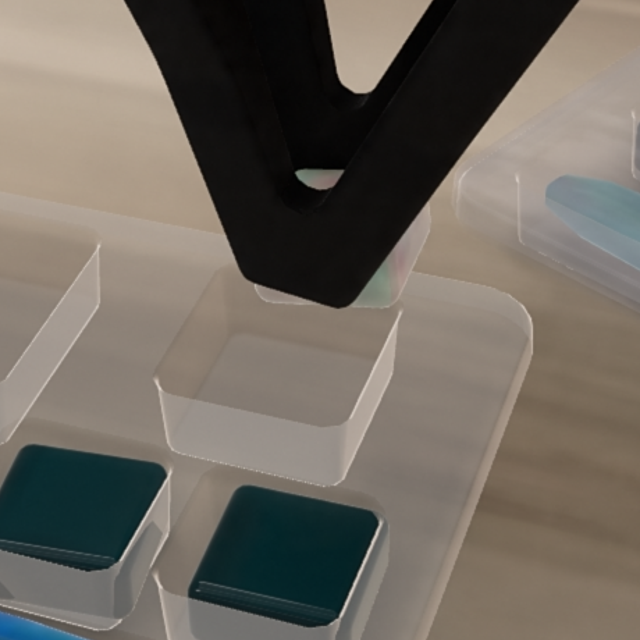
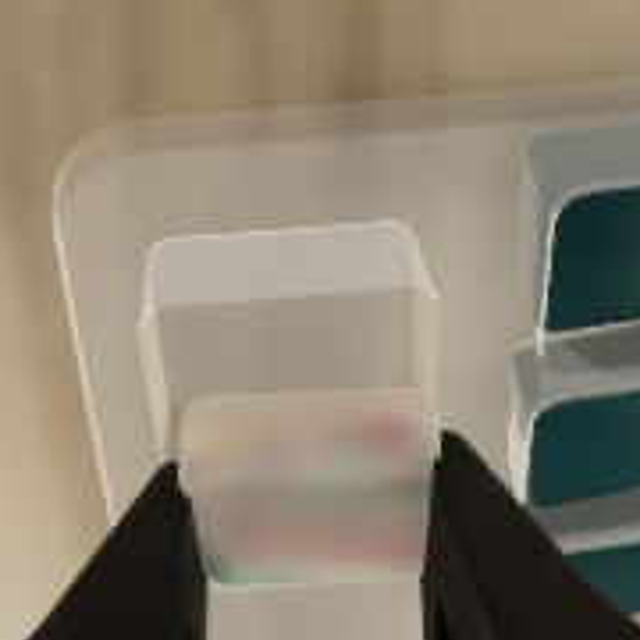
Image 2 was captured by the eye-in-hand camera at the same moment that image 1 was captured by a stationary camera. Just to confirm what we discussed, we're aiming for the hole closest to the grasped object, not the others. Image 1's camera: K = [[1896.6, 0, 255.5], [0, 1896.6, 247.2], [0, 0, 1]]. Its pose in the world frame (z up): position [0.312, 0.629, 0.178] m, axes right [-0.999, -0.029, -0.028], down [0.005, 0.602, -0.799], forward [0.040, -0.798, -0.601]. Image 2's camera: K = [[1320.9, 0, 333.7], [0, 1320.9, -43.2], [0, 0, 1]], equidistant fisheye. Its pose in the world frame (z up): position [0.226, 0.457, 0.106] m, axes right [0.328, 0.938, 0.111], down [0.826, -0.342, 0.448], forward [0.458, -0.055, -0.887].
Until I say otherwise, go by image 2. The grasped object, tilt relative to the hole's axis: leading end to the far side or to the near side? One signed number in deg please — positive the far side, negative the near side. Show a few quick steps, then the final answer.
If it were straight, the grasped object would be seen about 48° from end-on
It's seen about 57° from end-on
Its tail end leans 57 - 48 = 9° to the far side, so its leading end points to the near side
Answer: -9
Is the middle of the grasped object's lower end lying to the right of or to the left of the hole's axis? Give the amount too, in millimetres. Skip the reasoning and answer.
right, 1.2 mm
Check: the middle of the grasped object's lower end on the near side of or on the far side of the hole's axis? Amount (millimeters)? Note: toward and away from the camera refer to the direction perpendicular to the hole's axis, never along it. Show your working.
Image 2: leading end at (314, 443), hole at (294, 400)
Image 1: leading end at (346, 270), hole at (280, 340)
Let g be the gap along the axis, d the offset away from image 2's camera, and s the offset to the right in image 2
s ≈ 1.2 mm
In image 2 it looks 4.1 mm out along the axis: 0.72 g + 0.69 d = 4.1
In image 1 it looks 8.7 mm across the axis (right is positive): -0.96 d - 0.29 s = 8.7
Solving: g = 14.7 mm, d = -9.4 mm
Answer: near side, 9.4 mm
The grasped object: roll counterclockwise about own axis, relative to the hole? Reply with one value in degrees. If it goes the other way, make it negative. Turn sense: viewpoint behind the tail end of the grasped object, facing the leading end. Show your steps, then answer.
Across its leading end, its midline runs from (196, 448) to (432, 436)
Matched to the hole, that would run from (195, 445) to (432, 440)
So it's rolled about 3° counterclockwise
Answer: 3
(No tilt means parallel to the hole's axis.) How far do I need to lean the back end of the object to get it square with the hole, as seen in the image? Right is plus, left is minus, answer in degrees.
5°
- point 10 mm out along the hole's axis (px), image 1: (279, 282)
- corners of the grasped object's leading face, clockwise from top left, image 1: (301, 228), (434, 232), (396, 315), (254, 308)
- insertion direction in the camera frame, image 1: [0.03, 0.80, 0.60]
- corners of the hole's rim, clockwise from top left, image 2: (133, 310), (444, 286), (434, 473), (161, 496)
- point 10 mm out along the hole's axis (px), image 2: (304, 474)
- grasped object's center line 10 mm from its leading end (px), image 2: (316, 542)
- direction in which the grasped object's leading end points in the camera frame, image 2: [-0.03, -0.58, 0.81]
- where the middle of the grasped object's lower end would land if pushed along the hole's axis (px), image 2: (298, 330)
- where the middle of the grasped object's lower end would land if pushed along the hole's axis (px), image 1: (346, 357)
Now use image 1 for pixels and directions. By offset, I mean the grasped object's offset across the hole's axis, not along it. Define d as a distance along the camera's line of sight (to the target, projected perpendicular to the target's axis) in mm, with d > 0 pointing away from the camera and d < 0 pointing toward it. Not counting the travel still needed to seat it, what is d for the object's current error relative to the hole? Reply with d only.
-3.8
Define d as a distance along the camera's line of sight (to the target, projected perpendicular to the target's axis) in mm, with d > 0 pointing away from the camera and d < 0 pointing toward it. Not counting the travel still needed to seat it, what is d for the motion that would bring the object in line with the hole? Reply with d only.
3.8
